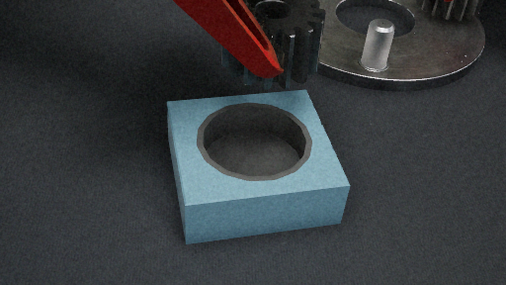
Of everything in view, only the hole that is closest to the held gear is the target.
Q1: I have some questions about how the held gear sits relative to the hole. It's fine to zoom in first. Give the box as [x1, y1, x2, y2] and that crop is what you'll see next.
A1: [180, 0, 420, 240]
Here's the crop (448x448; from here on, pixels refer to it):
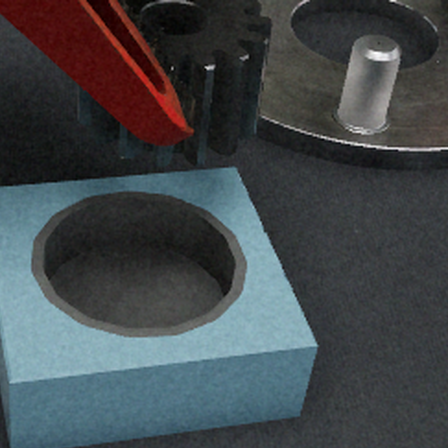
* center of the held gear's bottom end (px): [167, 113]
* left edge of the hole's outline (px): [42, 250]
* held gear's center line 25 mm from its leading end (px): [175, 17]
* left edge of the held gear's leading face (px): [76, 106]
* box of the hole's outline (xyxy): [43, 198, 235, 328]
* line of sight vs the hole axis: 48 degrees
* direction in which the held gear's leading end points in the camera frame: [-0.05, 0.74, 0.67]
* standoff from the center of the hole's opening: 25.5 mm
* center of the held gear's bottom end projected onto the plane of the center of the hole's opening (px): [159, 198]
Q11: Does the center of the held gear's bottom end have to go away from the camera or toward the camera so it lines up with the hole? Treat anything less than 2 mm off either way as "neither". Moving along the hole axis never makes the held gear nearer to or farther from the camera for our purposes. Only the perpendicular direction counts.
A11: toward
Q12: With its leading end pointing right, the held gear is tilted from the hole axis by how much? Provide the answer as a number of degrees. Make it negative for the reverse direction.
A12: 1
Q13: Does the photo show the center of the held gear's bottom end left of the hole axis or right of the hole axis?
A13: right
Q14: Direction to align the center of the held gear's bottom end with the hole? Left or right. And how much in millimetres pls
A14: left, 3.4 mm
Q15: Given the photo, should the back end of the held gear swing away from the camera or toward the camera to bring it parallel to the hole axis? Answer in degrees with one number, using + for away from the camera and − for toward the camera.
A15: -1
